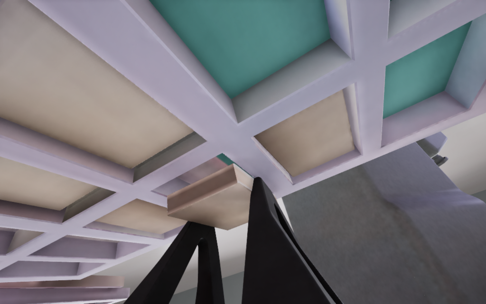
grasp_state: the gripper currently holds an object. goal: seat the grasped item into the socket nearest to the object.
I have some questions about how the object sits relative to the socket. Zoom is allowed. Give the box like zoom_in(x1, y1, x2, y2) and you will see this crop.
zoom_in(70, 30, 320, 280)
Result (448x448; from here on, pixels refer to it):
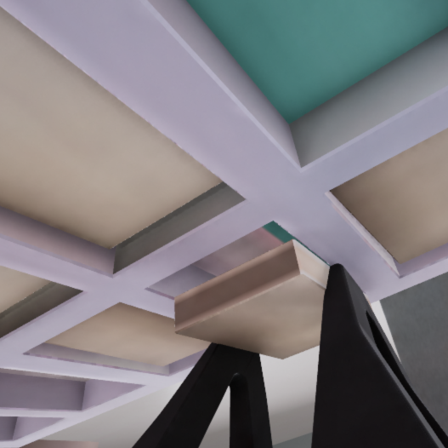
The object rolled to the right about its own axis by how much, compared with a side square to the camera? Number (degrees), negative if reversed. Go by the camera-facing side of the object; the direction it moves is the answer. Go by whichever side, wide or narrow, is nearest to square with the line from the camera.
-27
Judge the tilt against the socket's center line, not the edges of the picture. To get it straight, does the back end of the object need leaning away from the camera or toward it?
Toward the camera
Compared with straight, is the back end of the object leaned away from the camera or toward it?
Away from the camera
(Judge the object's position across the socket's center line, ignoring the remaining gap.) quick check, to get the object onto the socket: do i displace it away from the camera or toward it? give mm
toward the camera, 2 mm
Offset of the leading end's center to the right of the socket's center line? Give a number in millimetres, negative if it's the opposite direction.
4
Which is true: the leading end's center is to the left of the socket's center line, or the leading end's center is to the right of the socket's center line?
Right
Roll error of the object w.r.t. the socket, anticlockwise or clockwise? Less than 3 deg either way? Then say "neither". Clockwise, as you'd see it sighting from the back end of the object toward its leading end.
neither
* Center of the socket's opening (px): [270, 290]
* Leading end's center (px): [283, 296]
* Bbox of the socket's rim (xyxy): [145, 220, 364, 333]
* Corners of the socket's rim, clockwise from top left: [145, 289], [273, 220], [364, 291], [268, 333]
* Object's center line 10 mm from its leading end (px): [290, 327]
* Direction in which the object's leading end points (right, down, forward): [-0.22, -0.80, 0.56]
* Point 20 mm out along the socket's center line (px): [281, 357]
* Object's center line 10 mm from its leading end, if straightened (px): [289, 327]
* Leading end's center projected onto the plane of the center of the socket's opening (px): [283, 291]
